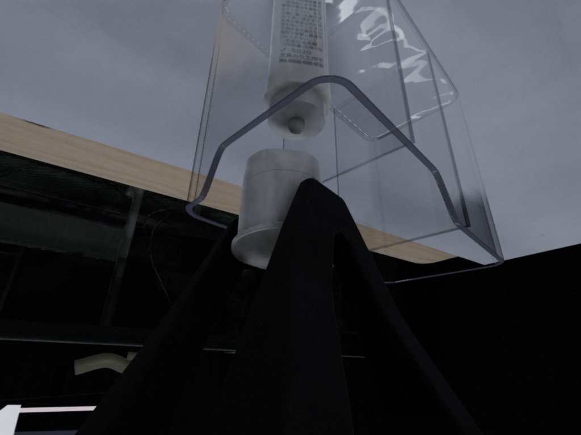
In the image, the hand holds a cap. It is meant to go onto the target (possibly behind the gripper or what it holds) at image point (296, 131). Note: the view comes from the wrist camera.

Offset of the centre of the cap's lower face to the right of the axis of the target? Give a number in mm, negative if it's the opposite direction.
-4.1
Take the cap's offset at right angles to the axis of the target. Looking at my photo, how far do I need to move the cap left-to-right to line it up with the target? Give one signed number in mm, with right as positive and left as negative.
+4.1 mm
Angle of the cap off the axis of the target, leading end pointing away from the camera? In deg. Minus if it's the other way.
+5.9
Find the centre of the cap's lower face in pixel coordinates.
(282, 174)
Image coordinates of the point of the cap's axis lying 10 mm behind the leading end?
(282, 201)
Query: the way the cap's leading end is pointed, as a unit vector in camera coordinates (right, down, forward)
[-0.02, -0.86, 0.51]
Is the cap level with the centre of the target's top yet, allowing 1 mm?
no
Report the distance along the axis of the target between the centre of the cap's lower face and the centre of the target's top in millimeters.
16.1 mm
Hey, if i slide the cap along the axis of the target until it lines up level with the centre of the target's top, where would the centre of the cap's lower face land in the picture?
(283, 132)
